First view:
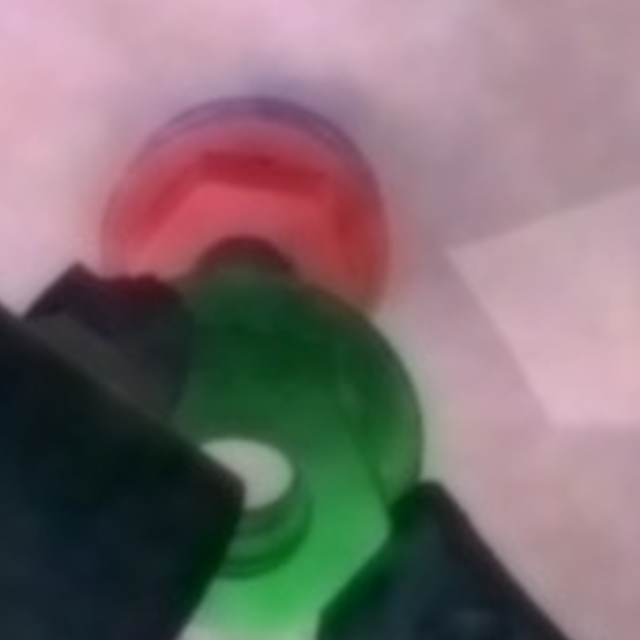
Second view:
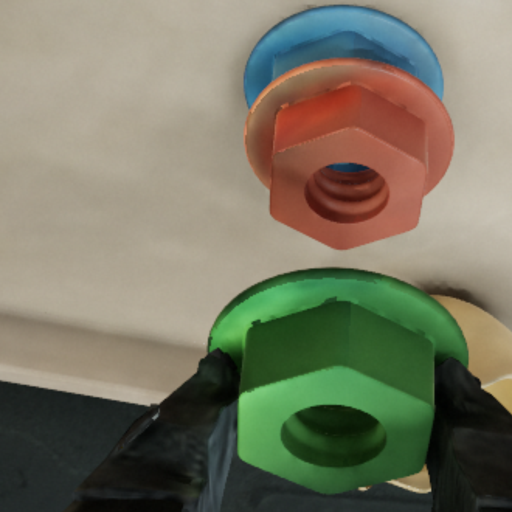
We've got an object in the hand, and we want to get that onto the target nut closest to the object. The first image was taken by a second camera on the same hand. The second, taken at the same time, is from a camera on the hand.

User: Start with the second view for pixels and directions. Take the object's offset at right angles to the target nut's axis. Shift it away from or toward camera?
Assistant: Away

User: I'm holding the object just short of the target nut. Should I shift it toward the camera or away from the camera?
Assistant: I should shift it away from the camera.
